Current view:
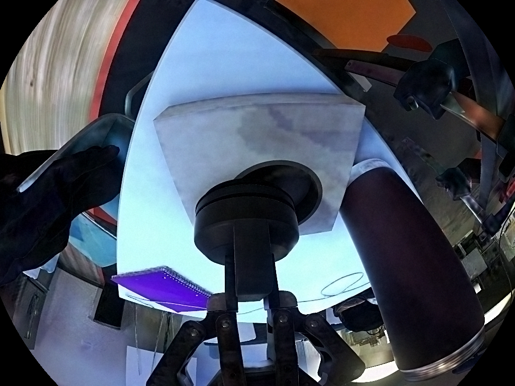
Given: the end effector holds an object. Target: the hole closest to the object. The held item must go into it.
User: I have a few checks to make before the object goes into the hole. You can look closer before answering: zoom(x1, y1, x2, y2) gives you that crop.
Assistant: zoom(110, 70, 410, 370)
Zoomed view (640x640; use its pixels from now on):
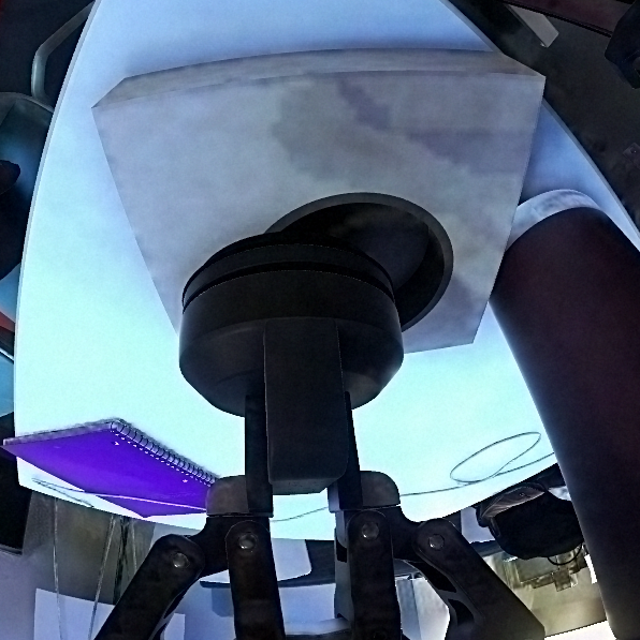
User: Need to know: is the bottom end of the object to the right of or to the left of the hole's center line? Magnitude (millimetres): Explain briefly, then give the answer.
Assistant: Leading end at (287, 292), hole at (351, 284)
Gap along the axis ≈ 9.4 mm
Pushed straight in, it lands at (286, 275)
Its miss has a component of 62.7 px left
Scale that way ≈ 2.48 px/mm
Offset = 62.7 / 2.48 = 25.3 mm
Final answer: left, 25.3 mm
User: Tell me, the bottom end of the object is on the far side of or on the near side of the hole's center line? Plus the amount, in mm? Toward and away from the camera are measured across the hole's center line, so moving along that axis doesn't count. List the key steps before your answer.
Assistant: Leading end at (287, 292), hole at (351, 284)
Gap along the axis ≈ 9.4 mm
Pushed straight in, it lands at (286, 275)
Its miss has a component of 17.7 px to the near side
Scale that way ≈ 1.78 px/mm
Offset = 17.7 / 1.78 = 9.9 mm
Final answer: near side, 9.9 mm
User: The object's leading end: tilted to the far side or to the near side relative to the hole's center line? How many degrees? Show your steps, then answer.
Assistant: If it were straight, the object would be seen about 45° from end-on
It's seen about 57° from end-on
Its rear end leans 57 - 45 = 12° to the far side, so its leading end points to the near side
Final answer: near side, 12°
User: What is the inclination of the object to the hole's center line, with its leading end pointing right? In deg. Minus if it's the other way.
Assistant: 1
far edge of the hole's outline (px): (354, 342)
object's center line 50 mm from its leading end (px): (296, 421)
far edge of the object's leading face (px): (299, 334)
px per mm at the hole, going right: 2.4
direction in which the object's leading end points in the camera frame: [-0.09, -0.79, 0.61]
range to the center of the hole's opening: 16.8 cm
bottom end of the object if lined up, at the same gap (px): (354, 301)
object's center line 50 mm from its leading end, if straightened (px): (295, 410)
